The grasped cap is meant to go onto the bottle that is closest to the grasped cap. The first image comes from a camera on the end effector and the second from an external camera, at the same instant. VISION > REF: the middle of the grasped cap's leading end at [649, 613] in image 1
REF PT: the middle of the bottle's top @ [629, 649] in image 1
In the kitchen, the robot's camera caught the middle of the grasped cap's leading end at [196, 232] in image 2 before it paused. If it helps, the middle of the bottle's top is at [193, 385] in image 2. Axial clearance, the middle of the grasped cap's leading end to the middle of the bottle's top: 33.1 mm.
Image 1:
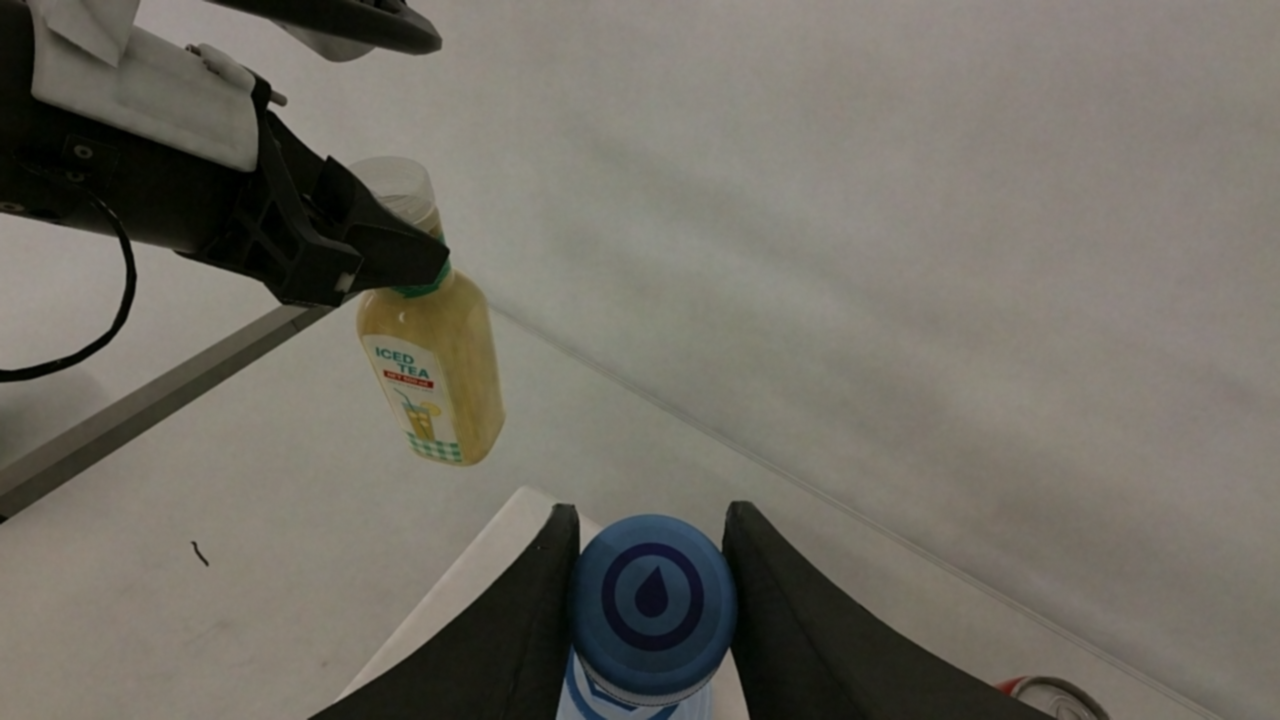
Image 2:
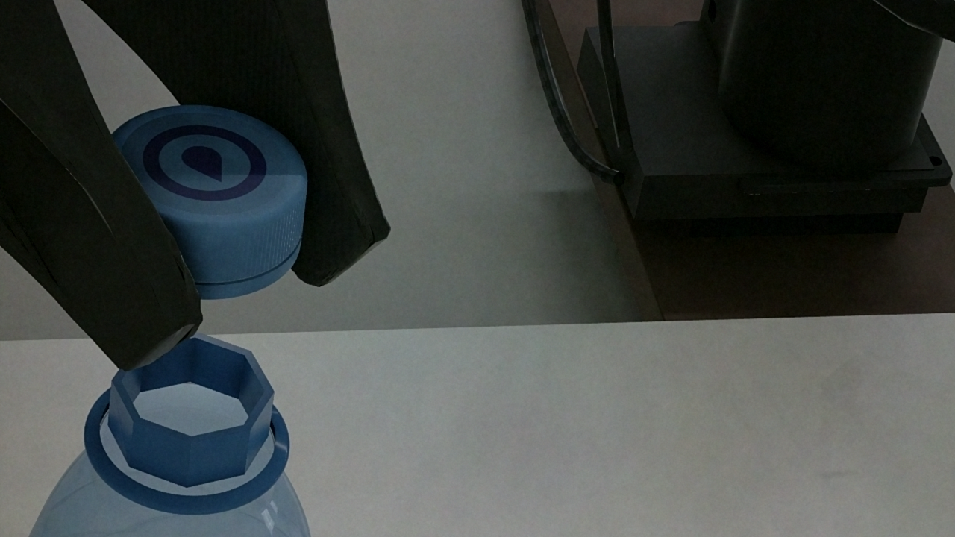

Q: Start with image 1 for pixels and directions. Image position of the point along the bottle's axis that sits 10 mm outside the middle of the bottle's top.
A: [630, 640]
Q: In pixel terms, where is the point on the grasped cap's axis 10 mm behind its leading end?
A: [651, 598]
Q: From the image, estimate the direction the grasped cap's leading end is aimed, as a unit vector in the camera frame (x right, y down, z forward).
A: [-0.02, 0.63, 0.77]
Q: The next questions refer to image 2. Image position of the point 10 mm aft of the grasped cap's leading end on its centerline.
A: [202, 180]
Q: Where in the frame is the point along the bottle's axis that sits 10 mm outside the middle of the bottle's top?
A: [198, 339]
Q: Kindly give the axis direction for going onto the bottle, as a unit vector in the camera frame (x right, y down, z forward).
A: [-0.15, 0.75, 0.65]
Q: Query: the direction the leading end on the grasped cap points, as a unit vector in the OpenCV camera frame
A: [-0.16, 0.77, 0.62]
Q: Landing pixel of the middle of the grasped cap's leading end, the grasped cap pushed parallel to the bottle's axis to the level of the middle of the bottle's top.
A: [178, 392]
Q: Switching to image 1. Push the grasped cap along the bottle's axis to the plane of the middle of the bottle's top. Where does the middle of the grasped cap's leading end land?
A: [640, 650]
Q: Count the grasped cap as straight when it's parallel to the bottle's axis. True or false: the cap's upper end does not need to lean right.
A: false
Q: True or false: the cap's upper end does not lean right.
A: true
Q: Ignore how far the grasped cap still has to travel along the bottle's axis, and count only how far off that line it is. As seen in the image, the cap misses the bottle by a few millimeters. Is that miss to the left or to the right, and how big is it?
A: To the right, 3 mm
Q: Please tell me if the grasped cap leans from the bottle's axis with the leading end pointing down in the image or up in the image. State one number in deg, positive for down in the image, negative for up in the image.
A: -1
